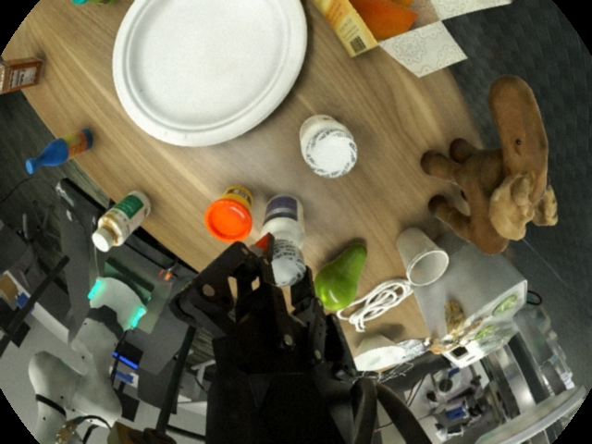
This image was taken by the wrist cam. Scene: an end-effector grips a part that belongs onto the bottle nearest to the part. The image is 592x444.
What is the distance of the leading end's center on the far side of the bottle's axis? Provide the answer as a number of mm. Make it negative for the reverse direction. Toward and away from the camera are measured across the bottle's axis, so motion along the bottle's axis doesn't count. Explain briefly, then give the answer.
Leading end at (281, 257), bottle at (281, 251)
Gap along the axis ≈ 14.9 mm
Pushed straight on, it lands at (282, 247)
Its miss has a component of 4.2 px to the near side
Scale that way ≈ 0.83 px/mm
Offset = 4.2 / 0.83 = 5.1 mm
Final answer: -5.1
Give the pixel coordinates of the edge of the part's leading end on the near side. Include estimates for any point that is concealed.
(282, 240)
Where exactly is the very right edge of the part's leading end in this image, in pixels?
(303, 258)
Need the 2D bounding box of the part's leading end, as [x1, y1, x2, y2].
[260, 240, 303, 273]
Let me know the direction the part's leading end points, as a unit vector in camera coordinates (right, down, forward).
[-0.02, -0.51, 0.86]
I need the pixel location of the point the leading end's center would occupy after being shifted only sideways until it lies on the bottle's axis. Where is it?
(281, 262)
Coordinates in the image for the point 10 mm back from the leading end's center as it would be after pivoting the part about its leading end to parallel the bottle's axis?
(281, 265)
